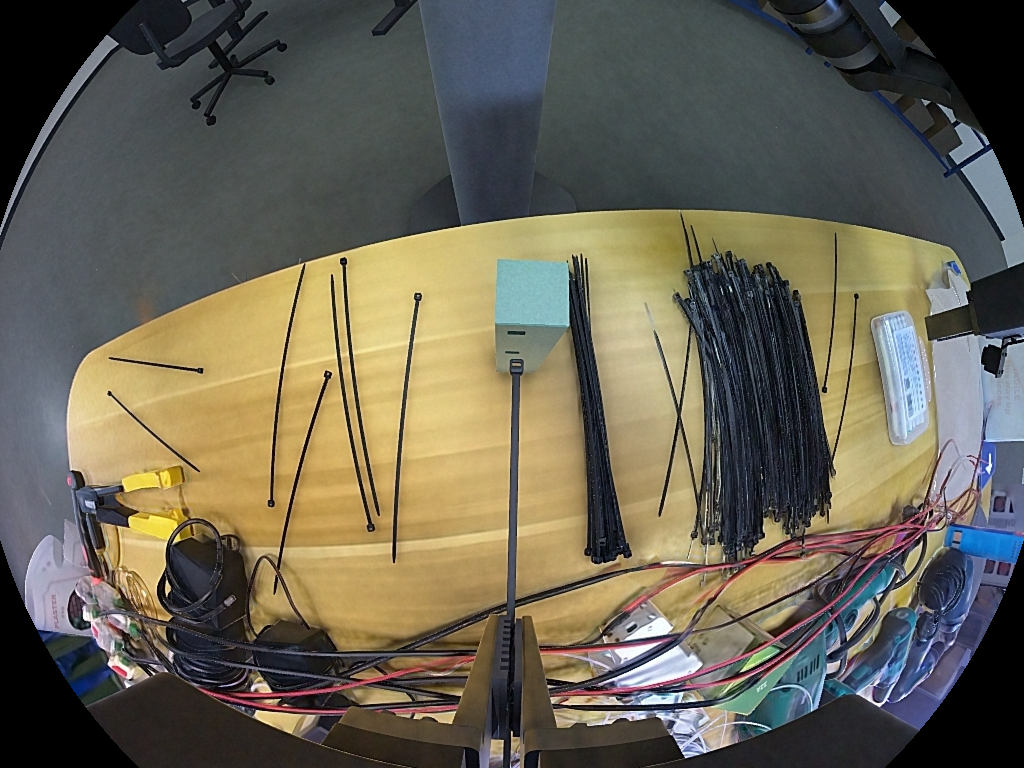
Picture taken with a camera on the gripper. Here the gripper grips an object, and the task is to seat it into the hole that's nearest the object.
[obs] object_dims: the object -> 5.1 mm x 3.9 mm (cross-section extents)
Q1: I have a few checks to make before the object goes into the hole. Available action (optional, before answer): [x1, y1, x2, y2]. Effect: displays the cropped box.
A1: [470, 300, 590, 420]
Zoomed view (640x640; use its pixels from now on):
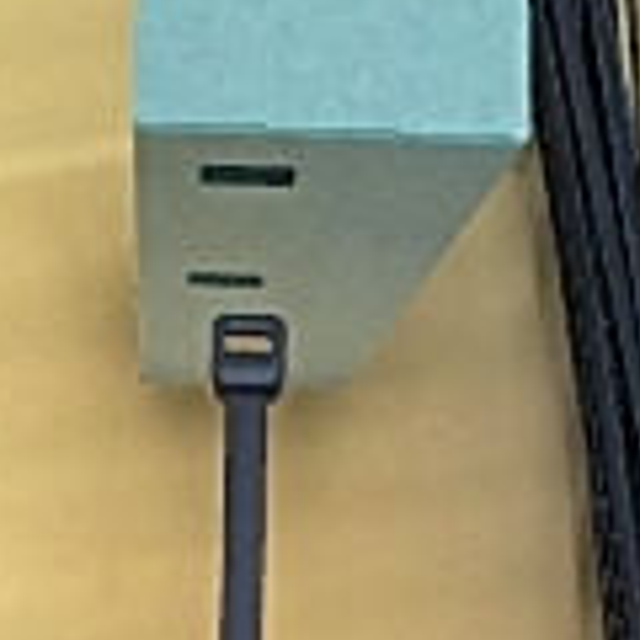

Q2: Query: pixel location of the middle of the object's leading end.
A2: (248, 322)

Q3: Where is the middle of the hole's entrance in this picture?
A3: (247, 175)

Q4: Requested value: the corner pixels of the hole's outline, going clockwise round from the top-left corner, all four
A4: (200, 164), (298, 167), (292, 186), (198, 183)

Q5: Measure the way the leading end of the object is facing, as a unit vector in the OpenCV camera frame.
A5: [0.02, -0.95, 0.32]

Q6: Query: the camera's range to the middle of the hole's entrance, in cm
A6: 14.5 cm

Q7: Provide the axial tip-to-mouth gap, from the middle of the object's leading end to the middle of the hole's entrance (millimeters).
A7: 12.2 mm

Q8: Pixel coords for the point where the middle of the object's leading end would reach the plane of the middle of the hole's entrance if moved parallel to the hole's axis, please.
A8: (252, 152)

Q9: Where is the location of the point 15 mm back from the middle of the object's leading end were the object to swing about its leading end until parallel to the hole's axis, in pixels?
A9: (242, 539)

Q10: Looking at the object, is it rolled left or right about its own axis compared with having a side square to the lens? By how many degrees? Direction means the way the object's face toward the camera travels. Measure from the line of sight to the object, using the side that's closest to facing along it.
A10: Unclear from this view: somewhere between 28° left and 6° right. I'd look again from closer, or from another side.

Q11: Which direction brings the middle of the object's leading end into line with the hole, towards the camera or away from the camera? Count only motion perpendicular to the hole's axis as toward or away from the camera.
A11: away

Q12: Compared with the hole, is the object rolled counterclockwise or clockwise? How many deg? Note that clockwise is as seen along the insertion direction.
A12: Unclear from this view: probably between 12° clockwise and 22° counterclockwise. I'd look again from closer, or from another side.

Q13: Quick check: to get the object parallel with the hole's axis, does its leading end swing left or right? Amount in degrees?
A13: 0°

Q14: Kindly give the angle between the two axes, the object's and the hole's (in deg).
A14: 12°
